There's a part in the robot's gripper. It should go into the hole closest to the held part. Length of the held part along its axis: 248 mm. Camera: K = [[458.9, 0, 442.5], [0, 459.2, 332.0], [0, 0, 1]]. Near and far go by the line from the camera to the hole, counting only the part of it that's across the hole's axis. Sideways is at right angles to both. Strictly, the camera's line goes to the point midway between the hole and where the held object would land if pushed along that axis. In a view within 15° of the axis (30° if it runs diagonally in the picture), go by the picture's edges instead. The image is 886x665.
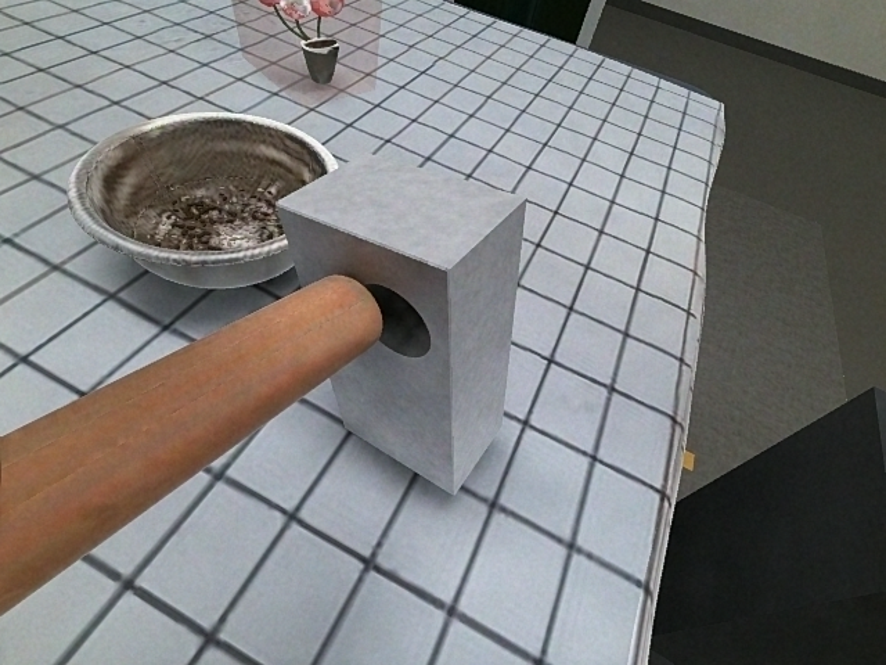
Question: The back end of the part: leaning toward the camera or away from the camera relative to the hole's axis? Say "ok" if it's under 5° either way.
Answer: toward

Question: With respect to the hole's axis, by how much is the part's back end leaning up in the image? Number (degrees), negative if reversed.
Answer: 6

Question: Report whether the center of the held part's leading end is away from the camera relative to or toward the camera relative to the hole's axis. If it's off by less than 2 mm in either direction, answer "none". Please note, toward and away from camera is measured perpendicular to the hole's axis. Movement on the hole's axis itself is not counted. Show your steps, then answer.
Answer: Leading end at (353, 308), hole at (391, 322)
Gap along the axis ≈ 3.1 mm
Pushed straight in, it lands at (359, 303)
Its miss has a component of 11.6 px away from the camera
Scale that way ≈ 1.62 px/mm
Offset = 11.6 / 1.62 = 7.2 mm
Final answer: away
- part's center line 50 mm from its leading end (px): (217, 390)
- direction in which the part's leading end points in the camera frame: [0.52, -0.44, 0.74]
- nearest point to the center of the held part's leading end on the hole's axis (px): (385, 327)
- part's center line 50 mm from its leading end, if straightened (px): (223, 417)
